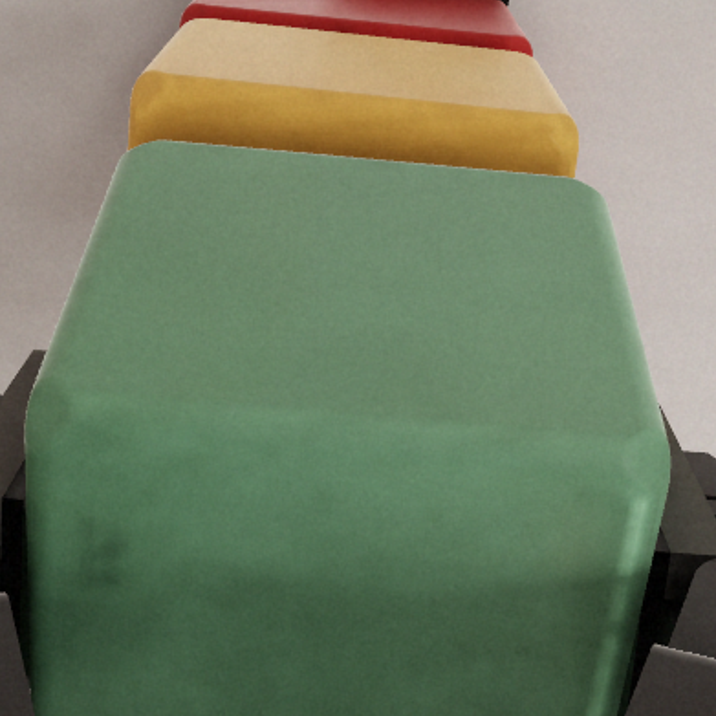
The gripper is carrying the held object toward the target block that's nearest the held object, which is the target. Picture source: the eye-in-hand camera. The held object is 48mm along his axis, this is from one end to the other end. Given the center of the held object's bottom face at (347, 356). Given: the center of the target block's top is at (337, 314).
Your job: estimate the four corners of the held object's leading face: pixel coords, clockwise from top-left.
(126, 130), (605, 173), (537, 550), (120, 517)
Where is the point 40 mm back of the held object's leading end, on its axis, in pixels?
(332, 612)
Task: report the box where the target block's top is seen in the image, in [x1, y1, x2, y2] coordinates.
[106, 76, 583, 531]
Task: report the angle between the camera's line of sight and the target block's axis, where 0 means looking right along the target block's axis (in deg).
18°
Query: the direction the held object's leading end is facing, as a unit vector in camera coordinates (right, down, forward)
[0.00, -0.49, 0.87]
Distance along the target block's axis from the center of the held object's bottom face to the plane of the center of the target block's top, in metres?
0.005 m
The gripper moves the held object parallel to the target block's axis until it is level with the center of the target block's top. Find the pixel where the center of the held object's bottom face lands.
(348, 340)
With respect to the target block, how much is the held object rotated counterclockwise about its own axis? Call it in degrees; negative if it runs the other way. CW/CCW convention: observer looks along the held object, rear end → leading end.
+1
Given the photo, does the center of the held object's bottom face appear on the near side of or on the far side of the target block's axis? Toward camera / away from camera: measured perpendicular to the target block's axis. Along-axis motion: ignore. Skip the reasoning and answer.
Far side
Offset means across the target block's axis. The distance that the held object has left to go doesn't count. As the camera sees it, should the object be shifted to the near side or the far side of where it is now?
the near side
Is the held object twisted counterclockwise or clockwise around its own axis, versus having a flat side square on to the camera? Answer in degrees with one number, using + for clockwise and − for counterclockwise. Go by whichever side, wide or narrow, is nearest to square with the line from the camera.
+2
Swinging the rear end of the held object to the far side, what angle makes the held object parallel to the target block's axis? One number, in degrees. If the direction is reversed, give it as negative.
-12
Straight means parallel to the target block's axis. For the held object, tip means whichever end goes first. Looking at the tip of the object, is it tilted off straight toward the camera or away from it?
Toward
